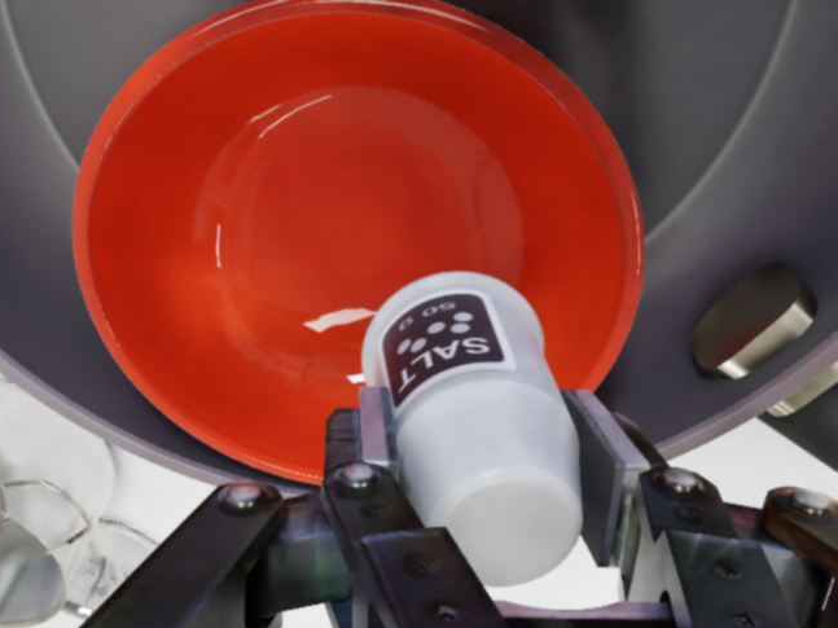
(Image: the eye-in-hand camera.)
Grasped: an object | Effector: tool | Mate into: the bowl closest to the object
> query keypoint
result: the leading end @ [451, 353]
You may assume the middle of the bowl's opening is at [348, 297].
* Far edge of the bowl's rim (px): [342, 480]
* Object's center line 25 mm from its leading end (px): [466, 402]
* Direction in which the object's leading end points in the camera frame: [-0.01, -0.47, 0.88]
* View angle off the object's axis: 28 deg
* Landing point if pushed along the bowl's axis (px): [450, 299]

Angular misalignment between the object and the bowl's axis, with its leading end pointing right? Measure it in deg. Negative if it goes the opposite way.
-6

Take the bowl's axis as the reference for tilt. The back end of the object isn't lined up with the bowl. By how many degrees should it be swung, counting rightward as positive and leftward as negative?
-6°

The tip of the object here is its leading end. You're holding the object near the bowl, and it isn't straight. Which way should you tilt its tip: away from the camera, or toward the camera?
toward

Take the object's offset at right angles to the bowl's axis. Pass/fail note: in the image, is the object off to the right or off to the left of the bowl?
Off to the right

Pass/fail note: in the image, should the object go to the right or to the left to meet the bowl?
To the left

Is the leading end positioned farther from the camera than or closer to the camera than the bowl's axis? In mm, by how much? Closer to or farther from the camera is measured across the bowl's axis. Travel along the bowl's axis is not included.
1.6 mm closer

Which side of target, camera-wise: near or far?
Near.
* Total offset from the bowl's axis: 29.2 mm
